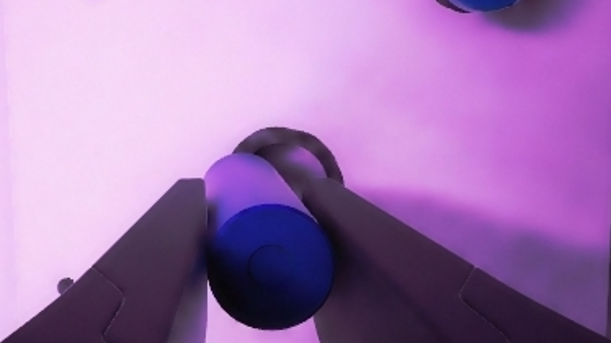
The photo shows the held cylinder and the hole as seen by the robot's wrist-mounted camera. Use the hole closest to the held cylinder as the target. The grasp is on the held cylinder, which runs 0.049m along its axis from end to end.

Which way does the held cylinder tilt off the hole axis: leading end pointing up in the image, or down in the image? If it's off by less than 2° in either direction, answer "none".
Down
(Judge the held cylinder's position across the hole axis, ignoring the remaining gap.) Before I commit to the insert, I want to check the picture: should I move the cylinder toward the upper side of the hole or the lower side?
Move it toward the upper side in the picture.
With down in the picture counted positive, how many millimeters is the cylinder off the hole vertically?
1 mm
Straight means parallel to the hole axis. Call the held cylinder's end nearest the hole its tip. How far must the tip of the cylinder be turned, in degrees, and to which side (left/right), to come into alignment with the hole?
10 degrees, right
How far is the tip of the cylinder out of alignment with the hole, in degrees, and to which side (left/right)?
10 degrees, left
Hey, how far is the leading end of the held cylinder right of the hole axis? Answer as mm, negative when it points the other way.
-8
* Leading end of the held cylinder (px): (241, 193)
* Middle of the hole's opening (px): (282, 186)
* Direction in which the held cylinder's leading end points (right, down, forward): [0.04, -0.05, 1.00]
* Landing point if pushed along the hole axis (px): (242, 191)
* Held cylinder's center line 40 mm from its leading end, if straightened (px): (208, 265)
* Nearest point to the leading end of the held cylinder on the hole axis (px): (282, 188)
